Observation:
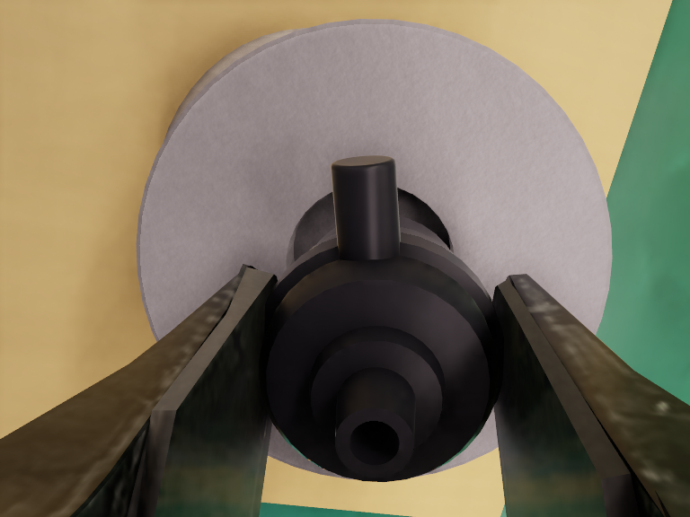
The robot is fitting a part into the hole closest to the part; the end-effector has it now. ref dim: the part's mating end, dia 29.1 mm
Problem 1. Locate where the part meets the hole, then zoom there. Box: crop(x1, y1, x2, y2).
crop(160, 90, 580, 510)
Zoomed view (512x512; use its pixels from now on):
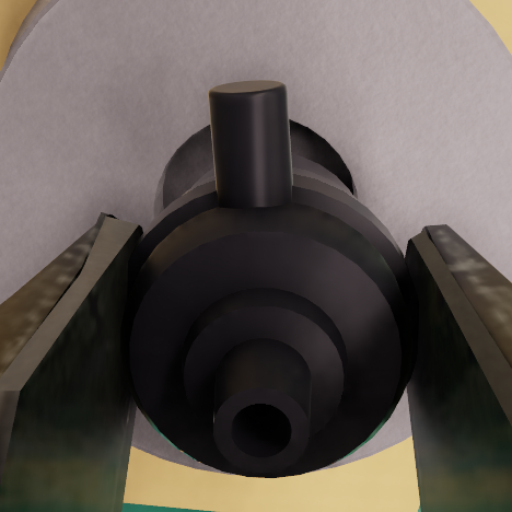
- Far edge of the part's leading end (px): [263, 337]
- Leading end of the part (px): [269, 247]
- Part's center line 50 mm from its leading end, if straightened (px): [263, 398]
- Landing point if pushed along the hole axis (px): [269, 241]

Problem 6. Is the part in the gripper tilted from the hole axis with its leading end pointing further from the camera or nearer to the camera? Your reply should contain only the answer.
Nearer

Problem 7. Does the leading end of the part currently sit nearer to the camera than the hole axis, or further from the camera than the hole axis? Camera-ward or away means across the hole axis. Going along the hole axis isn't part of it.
Further

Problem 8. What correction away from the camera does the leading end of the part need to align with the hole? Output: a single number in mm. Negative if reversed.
-4

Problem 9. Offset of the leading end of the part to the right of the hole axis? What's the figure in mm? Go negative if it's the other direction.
2
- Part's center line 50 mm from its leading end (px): [261, 428]
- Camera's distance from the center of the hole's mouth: 13.8 cm
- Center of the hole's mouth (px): [255, 216]
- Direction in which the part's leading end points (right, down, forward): [0.06, -0.30, 0.95]
